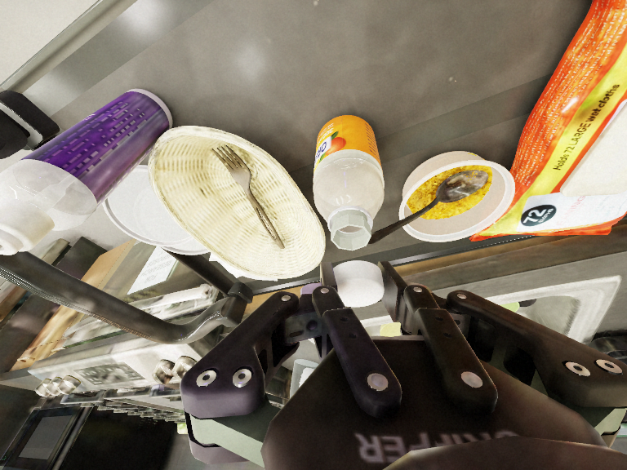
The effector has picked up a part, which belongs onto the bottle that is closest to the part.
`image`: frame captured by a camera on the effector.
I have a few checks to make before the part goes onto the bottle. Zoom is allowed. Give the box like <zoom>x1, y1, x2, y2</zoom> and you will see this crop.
<zoom>290, 180, 420, 310</zoom>
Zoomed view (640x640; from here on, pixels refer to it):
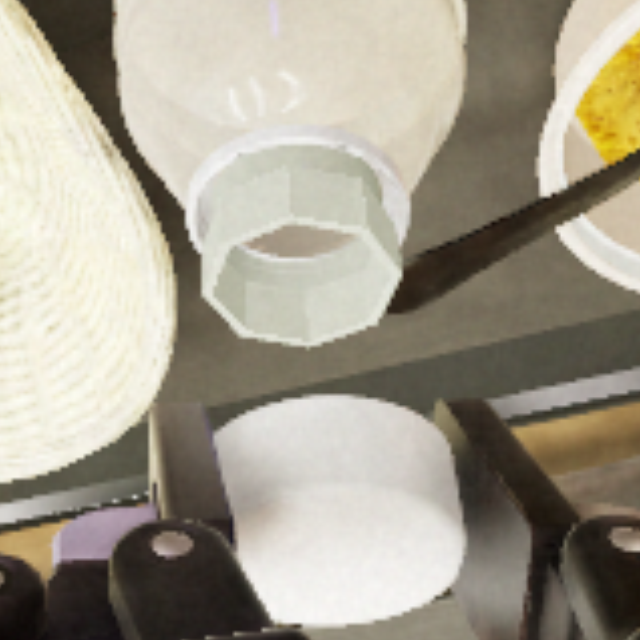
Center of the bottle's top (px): (301, 285)
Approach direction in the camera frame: [0.04, -0.73, 0.68]
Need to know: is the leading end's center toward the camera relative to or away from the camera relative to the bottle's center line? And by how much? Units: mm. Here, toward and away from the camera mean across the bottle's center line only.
Away, 5.6 mm
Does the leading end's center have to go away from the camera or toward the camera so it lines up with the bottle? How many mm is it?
Toward, 5.6 mm
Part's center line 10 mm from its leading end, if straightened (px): (328, 538)
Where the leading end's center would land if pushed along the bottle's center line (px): (309, 310)
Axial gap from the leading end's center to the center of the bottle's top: 28.4 mm
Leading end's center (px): (322, 472)
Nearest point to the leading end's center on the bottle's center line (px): (314, 448)
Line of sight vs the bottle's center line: 48°
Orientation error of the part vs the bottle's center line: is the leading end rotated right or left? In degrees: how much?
0°
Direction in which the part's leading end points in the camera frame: [0.04, -0.73, 0.68]
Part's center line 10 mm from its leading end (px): (328, 538)
